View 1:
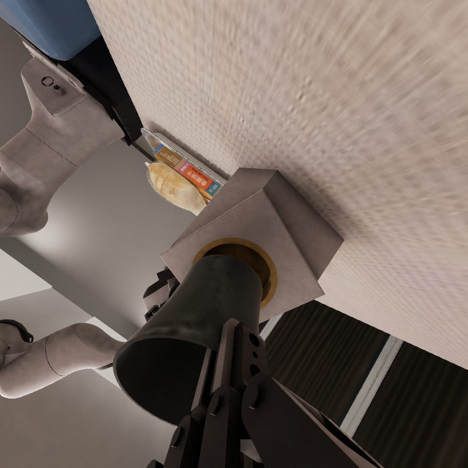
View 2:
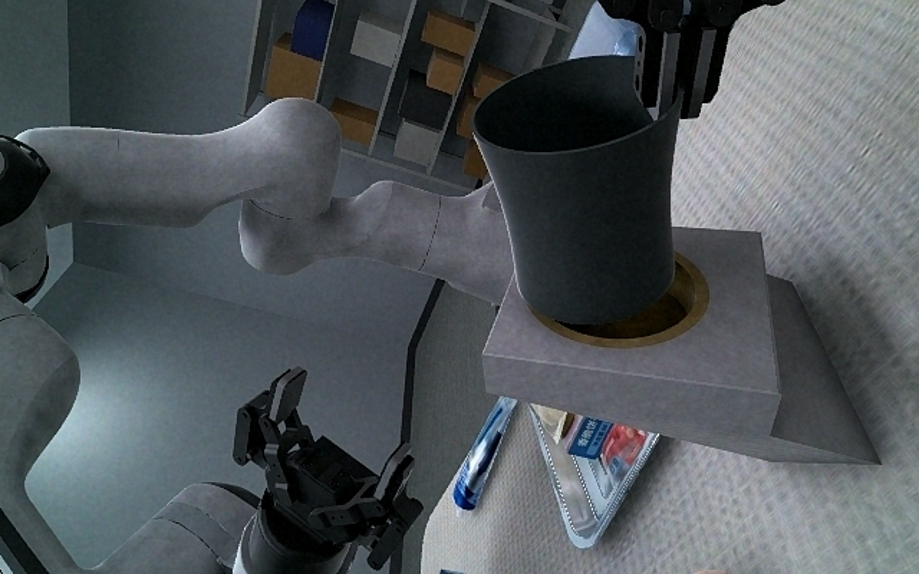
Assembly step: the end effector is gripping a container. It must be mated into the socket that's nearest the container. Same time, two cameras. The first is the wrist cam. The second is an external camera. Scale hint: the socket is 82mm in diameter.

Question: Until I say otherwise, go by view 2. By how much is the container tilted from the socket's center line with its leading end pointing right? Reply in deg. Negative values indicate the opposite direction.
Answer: 6
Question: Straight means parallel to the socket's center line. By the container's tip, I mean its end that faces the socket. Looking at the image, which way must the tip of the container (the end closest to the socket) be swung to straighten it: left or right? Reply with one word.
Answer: left
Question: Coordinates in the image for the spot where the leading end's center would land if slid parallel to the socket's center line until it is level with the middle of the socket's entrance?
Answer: (593, 284)
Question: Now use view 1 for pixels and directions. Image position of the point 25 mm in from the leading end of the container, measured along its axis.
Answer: (217, 305)
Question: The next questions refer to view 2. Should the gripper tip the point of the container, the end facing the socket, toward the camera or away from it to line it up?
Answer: Toward the camera
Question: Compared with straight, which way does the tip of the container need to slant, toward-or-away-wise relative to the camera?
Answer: Toward the camera
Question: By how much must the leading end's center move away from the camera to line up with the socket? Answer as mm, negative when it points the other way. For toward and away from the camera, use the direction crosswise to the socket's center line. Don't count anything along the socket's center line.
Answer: -1
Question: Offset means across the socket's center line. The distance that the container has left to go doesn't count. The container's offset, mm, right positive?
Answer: -11 mm
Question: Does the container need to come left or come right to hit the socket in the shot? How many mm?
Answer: Right, 11 mm
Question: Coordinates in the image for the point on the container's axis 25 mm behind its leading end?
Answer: (588, 234)
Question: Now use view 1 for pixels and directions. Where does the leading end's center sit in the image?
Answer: (223, 287)
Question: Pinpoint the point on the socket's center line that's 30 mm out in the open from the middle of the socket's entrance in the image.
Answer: (228, 295)
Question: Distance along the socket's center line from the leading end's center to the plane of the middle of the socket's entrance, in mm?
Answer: 8 mm
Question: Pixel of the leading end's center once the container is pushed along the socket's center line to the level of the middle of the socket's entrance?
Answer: (224, 283)
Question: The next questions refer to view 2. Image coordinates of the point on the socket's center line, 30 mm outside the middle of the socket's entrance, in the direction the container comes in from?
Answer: (616, 238)
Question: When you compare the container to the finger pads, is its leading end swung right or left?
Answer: Right
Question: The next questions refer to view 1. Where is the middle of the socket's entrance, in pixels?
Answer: (232, 279)
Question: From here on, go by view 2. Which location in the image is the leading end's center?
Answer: (593, 272)
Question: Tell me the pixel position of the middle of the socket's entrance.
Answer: (613, 286)
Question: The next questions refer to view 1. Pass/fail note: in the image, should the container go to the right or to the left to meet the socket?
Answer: To the right
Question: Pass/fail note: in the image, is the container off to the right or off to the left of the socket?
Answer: Off to the left
